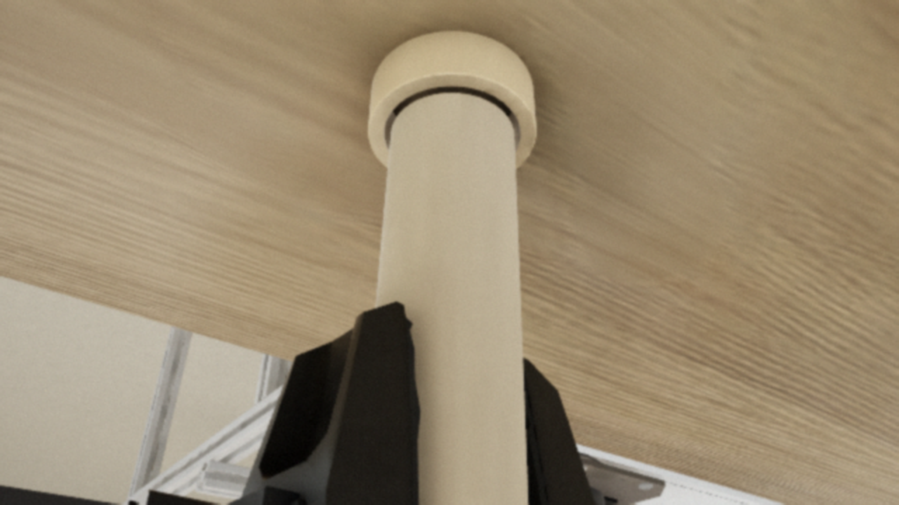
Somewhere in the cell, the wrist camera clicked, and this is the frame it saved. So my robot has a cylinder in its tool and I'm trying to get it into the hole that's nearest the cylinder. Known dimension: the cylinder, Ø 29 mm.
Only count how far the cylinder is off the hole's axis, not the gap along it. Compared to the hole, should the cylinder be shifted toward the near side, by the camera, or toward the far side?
Toward the far side, 4 mm.

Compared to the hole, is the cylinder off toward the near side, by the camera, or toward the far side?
Toward the near side, 4 mm.

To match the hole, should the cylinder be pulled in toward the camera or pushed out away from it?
Pushed out
